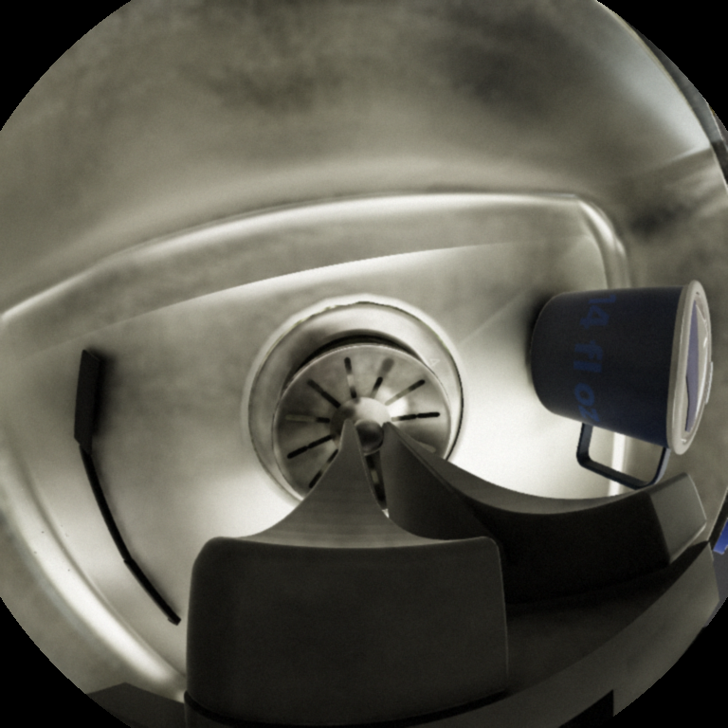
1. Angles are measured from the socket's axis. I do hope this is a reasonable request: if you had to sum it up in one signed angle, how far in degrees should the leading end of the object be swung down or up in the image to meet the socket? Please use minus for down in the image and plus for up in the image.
-4°
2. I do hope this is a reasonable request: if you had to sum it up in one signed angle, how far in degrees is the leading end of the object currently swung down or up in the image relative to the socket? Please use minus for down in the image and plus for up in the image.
+4°
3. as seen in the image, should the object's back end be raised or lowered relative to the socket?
it should be raised.
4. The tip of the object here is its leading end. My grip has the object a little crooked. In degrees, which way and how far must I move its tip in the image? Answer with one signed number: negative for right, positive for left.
5°
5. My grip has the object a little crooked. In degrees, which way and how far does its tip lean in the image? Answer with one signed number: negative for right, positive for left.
-5°
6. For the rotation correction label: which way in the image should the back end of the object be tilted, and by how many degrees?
Right, 5°
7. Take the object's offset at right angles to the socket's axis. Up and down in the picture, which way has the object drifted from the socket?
Down
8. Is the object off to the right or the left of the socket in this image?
The left
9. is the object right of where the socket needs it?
no
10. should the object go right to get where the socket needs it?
yes
